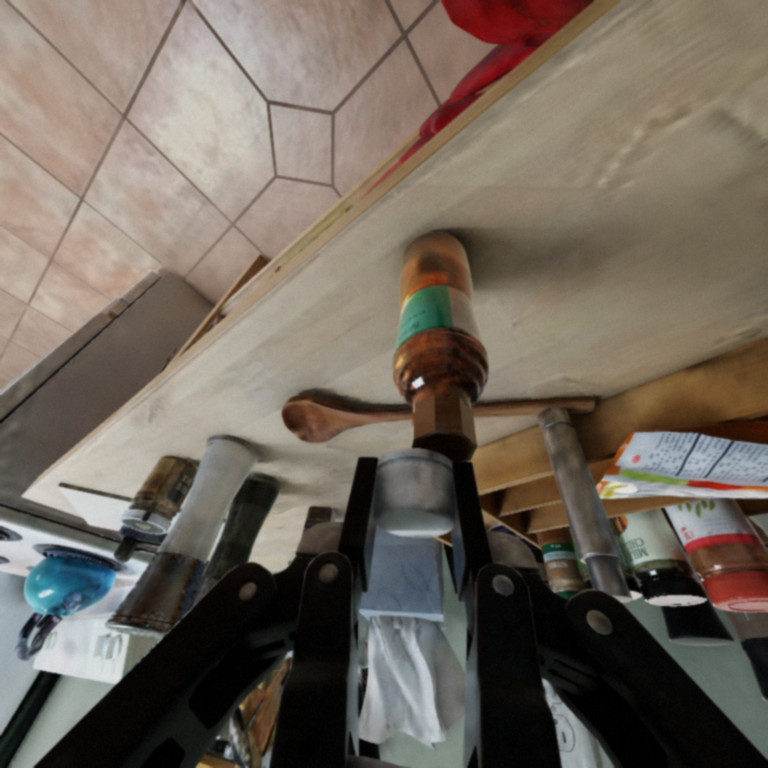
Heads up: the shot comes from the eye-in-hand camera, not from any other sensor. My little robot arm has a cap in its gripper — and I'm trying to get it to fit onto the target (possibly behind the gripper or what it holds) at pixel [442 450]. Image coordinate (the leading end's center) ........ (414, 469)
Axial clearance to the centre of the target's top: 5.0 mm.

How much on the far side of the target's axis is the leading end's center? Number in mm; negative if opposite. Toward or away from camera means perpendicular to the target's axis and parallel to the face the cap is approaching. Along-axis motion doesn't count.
5.4

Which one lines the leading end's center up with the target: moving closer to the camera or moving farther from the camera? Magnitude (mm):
5.4 mm closer

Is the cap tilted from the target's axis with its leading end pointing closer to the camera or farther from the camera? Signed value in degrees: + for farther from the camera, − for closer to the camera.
-1
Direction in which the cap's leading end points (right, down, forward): [0.08, -0.73, 0.68]
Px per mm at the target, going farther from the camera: 1.5
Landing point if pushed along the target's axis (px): (415, 457)
